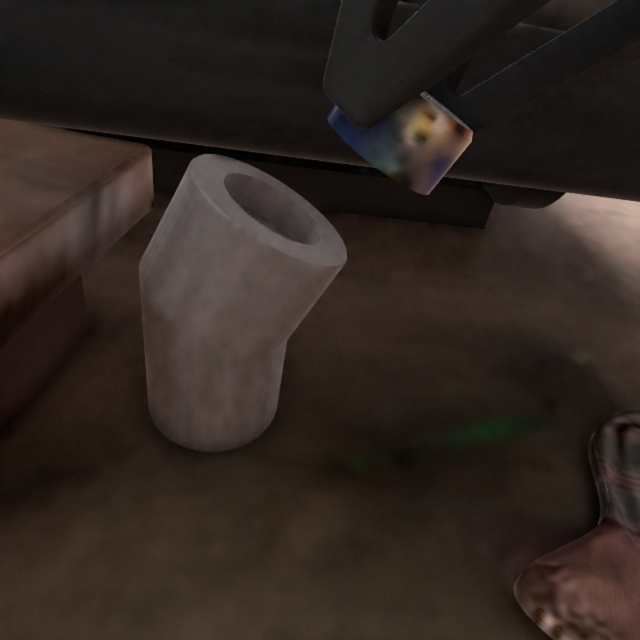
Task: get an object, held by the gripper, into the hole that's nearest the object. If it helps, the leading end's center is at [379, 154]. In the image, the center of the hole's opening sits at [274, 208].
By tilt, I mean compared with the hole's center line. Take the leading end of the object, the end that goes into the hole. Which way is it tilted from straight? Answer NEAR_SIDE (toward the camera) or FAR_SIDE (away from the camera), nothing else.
FAR_SIDE
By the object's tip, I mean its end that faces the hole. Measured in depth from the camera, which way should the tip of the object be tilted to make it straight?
Toward the camera
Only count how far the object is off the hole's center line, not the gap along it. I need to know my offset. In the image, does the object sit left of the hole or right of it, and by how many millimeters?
Right of it, 14.5 mm
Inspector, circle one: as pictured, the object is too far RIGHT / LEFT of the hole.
Right
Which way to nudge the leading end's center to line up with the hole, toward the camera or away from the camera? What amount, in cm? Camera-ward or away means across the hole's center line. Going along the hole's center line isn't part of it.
1.00 cm away
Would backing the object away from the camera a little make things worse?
No
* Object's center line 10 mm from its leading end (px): [406, 117]
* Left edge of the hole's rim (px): [226, 174]
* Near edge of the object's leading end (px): [375, 167]
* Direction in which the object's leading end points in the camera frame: [-0.55, 0.69, 0.48]
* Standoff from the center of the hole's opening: 2.93 cm
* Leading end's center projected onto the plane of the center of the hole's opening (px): [312, 249]
